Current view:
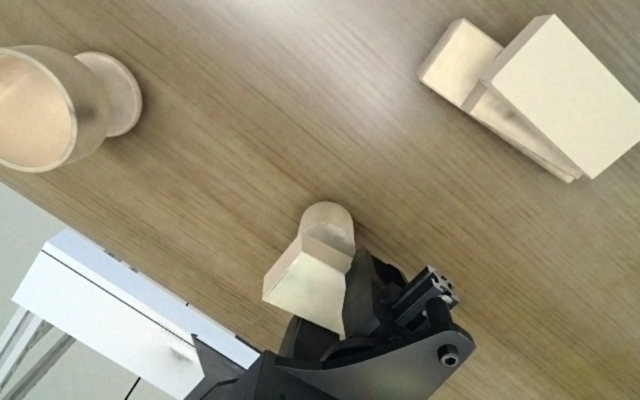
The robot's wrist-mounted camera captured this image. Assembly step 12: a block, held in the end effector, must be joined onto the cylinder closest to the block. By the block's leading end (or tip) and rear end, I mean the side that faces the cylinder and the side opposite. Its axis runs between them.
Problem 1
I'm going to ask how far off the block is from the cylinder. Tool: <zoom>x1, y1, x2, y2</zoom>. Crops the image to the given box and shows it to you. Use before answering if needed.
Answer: <zoom>200, 150, 450, 400</zoom>
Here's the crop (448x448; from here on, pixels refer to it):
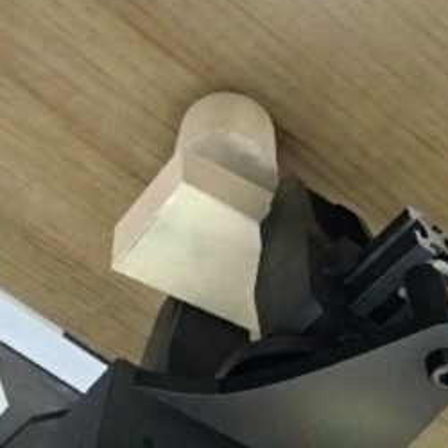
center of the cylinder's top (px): (223, 181)
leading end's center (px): (248, 238)
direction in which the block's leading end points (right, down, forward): [-0.05, -0.51, 0.86]
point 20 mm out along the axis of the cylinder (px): (220, 220)
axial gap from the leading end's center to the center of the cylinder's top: 16.3 mm
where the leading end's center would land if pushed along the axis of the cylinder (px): (248, 204)
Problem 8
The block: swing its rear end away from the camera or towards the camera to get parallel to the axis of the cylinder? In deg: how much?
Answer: towards, 9°
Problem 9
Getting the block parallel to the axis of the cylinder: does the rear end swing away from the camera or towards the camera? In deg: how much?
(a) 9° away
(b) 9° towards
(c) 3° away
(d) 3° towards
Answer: b
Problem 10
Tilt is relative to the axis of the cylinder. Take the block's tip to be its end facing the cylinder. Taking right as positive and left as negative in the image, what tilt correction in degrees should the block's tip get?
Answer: 6°
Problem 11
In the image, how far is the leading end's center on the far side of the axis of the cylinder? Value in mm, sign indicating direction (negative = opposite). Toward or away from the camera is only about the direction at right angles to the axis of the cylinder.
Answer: 7.0
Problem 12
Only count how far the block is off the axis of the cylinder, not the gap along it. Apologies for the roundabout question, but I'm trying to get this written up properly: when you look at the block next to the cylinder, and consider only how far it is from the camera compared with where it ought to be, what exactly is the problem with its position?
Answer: It's too far from the camera
